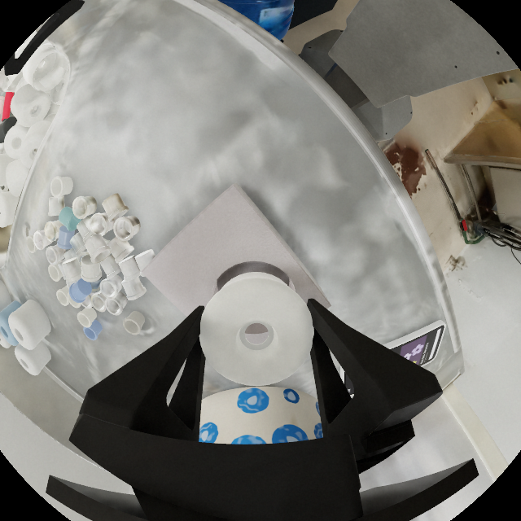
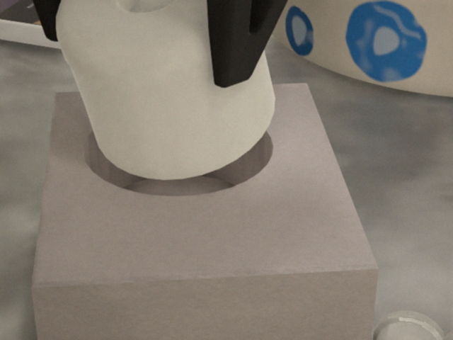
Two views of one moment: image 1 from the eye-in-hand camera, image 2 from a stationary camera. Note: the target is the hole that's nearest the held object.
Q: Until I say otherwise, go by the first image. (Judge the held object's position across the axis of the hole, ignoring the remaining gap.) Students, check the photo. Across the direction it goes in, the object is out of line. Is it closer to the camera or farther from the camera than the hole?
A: Farther
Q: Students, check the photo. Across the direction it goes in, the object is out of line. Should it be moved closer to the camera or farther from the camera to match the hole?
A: Closer
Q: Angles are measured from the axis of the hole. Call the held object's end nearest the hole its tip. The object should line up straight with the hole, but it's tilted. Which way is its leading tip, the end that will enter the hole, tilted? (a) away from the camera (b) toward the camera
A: a
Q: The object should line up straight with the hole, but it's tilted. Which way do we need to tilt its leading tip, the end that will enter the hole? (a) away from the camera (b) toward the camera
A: b
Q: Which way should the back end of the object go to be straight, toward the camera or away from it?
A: Away from the camera, by 19.2°.
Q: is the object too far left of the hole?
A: no
